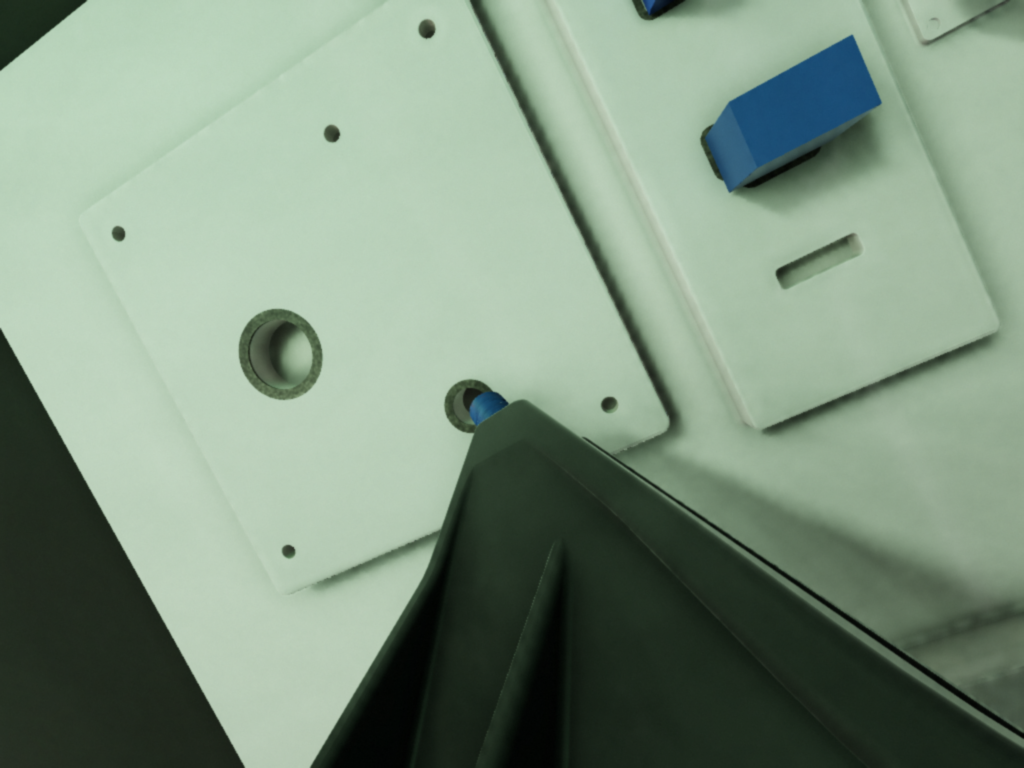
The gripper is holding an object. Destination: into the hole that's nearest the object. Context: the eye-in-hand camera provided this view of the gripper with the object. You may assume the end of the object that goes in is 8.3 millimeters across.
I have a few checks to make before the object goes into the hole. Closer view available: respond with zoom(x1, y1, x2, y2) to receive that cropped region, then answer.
zoom(430, 340, 570, 480)
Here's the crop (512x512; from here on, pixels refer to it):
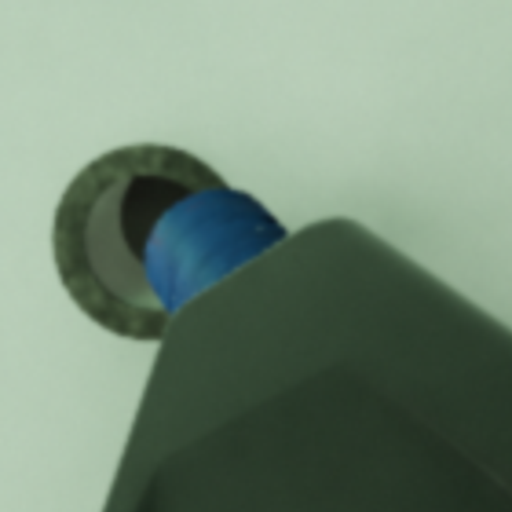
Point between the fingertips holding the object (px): (369, 327)
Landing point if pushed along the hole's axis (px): (232, 227)

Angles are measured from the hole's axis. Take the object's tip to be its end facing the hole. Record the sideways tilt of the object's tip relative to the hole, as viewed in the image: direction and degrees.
Left, 28°

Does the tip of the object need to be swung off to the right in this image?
Yes.
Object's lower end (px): (208, 249)
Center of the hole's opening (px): (149, 243)

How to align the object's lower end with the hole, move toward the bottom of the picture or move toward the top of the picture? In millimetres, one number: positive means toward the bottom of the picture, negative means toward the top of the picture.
1
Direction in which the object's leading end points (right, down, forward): [-0.34, -0.31, 0.89]
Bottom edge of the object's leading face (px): (205, 314)

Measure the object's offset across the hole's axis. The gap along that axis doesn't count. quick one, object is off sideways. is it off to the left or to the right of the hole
to the right

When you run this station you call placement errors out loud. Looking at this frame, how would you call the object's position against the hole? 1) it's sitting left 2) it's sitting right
2
